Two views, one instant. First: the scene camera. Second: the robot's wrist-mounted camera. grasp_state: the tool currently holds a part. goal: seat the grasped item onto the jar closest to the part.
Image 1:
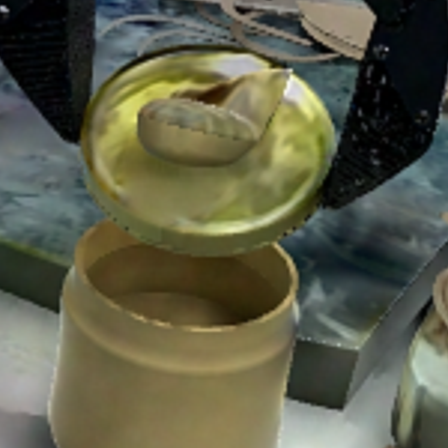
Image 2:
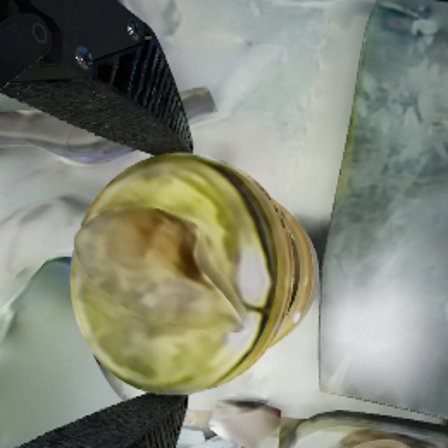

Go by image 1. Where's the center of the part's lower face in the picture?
[206, 155]

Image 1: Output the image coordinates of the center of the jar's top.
[186, 264]

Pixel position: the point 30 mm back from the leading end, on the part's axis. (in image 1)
[211, 91]

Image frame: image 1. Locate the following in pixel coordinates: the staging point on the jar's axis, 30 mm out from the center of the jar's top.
[198, 190]

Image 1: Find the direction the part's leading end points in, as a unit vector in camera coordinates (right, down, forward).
[-0.03, 0.54, 0.84]

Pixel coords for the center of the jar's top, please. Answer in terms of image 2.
[215, 271]

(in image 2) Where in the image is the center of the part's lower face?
[186, 272]

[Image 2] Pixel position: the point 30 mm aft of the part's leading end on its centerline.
[123, 271]

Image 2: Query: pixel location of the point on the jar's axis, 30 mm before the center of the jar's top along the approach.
[197, 270]

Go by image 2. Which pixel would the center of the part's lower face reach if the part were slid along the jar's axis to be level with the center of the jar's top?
[215, 273]

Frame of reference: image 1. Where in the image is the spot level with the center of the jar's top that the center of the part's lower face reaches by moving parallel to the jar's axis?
[189, 265]

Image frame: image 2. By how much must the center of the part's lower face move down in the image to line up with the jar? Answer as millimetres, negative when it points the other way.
-1

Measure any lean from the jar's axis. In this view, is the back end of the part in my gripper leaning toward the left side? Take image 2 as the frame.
Yes

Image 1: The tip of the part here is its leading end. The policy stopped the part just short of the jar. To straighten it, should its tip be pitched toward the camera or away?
Its tip should be pitched toward the camera.

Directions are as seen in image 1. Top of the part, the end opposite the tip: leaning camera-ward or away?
Camera-ward
